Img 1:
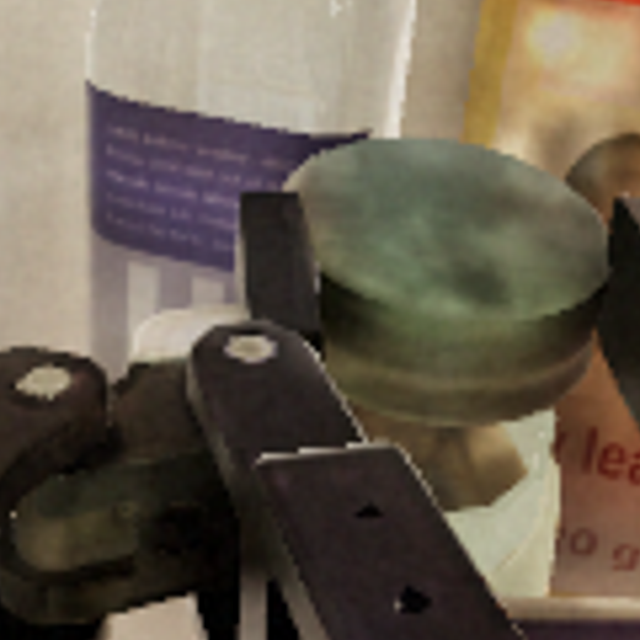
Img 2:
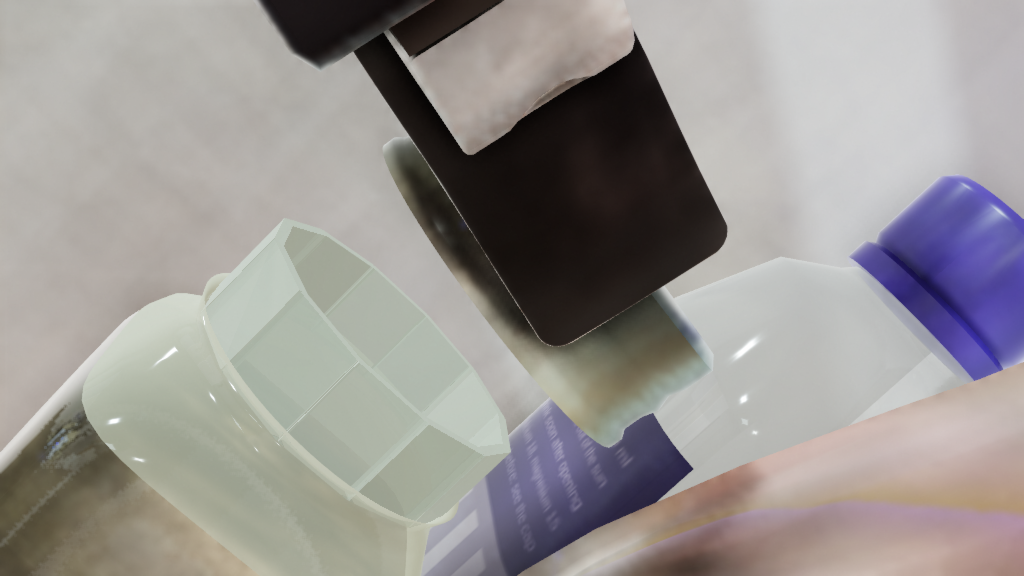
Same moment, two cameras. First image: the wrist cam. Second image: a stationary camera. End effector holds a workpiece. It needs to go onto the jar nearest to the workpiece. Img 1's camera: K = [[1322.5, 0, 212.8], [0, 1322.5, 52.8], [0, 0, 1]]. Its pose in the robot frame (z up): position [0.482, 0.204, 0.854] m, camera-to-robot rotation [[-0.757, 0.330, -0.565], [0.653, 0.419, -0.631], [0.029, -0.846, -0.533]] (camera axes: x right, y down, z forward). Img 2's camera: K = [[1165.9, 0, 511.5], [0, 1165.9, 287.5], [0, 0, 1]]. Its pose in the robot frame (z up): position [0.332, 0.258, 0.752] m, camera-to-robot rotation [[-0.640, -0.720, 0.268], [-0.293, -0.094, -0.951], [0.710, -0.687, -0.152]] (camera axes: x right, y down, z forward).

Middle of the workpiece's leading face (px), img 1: [425, 315]
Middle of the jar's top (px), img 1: [410, 406]
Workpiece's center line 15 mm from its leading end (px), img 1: [441, 221]
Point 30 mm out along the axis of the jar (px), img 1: [436, 237]
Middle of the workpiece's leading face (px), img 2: [499, 295]
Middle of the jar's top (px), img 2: [397, 334]
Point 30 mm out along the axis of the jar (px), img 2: [576, 159]
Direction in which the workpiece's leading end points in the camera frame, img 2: [-0.80, 0.59, 0.12]
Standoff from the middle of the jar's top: 12 mm
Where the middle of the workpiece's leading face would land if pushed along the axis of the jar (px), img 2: [429, 362]
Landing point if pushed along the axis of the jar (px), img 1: [415, 378]
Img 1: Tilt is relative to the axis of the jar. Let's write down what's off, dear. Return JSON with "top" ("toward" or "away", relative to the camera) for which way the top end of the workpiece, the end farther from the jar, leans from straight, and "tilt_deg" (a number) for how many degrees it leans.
{"top": "away", "tilt_deg": 8}
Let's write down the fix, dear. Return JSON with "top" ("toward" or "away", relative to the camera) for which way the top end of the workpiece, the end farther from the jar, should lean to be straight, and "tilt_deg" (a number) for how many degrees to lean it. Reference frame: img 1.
{"top": "toward", "tilt_deg": 8}
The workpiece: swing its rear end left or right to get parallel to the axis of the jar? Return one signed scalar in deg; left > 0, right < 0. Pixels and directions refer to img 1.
+1
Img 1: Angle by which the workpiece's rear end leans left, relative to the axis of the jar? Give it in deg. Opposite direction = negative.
-1
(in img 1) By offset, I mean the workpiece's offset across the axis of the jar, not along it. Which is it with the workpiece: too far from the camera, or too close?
Too far from the camera, 5 mm.
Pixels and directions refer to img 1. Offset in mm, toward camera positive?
-5 mm
